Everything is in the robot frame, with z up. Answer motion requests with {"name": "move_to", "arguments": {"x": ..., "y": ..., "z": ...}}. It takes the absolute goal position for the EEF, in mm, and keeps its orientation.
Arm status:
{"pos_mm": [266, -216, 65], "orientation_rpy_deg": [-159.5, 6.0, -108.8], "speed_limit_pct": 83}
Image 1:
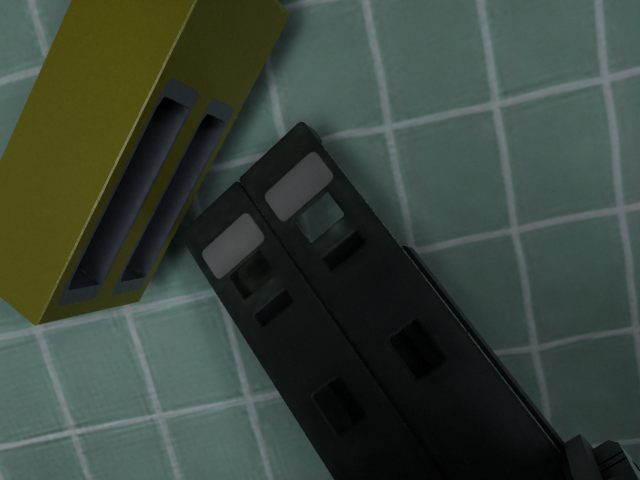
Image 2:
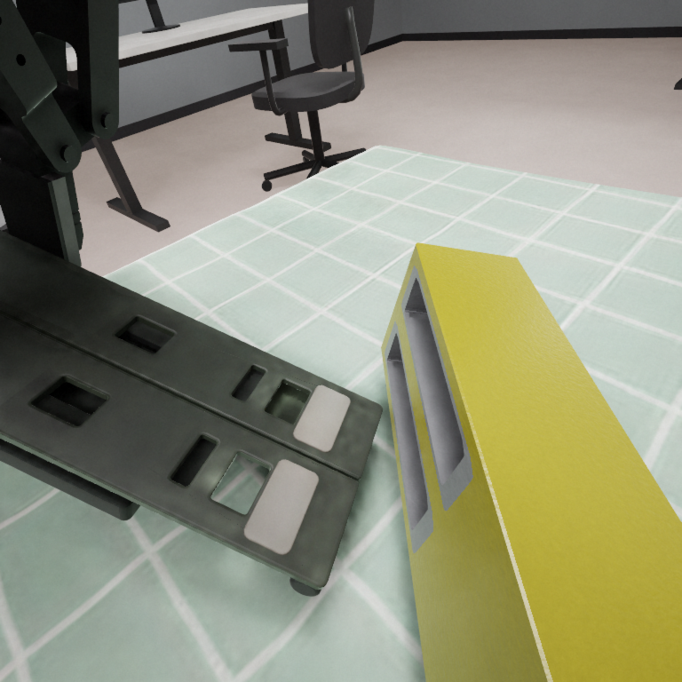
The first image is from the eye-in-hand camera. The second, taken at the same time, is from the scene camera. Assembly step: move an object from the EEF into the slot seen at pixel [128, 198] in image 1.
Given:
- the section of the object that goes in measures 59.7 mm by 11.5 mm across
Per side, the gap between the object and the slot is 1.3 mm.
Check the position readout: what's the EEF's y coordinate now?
-216 mm
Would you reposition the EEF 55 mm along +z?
{"name": "move_to", "arguments": {"x": 266, "y": -216, "z": 120}}
